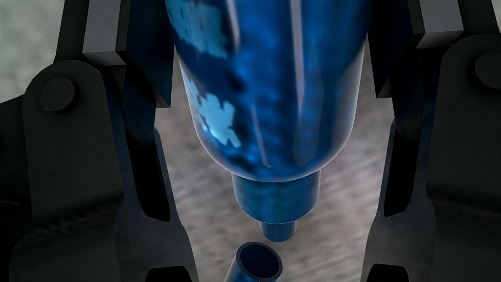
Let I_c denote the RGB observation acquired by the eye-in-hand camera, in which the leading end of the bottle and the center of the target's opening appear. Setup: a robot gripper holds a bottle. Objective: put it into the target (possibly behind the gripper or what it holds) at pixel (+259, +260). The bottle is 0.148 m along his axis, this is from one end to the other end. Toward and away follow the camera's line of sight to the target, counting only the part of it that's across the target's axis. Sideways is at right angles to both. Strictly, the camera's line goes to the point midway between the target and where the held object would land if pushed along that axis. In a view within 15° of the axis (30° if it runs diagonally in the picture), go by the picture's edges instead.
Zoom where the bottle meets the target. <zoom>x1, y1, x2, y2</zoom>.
<zoom>200, 112, 370, 282</zoom>
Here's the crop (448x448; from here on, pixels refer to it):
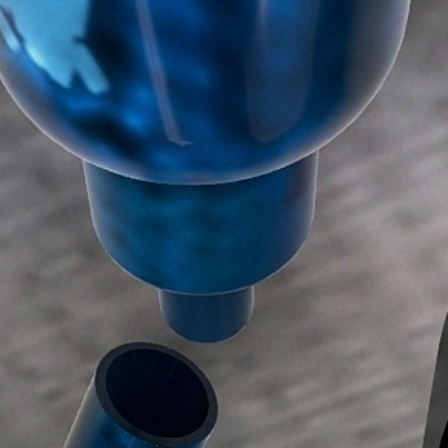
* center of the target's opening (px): (157, 391)
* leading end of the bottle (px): (206, 306)
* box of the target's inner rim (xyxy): [105, 348, 208, 437]
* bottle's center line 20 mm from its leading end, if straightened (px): (261, 192)
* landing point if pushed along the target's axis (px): (169, 383)
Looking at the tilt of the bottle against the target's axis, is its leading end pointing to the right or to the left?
right
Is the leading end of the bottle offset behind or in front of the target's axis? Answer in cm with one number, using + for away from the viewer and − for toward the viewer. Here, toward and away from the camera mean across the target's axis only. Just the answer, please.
0.25
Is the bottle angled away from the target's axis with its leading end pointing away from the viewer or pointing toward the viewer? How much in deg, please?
19 deg away
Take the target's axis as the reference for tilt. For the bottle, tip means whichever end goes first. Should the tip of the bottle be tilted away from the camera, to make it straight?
No
